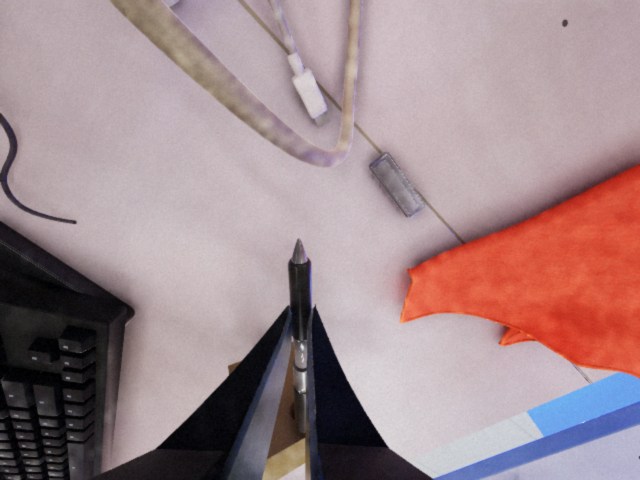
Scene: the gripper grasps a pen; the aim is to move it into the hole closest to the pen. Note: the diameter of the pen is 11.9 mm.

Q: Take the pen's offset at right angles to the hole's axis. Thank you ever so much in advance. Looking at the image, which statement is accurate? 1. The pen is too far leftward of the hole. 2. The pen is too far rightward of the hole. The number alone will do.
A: 2

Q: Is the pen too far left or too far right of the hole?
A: right

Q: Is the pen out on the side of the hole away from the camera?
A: No
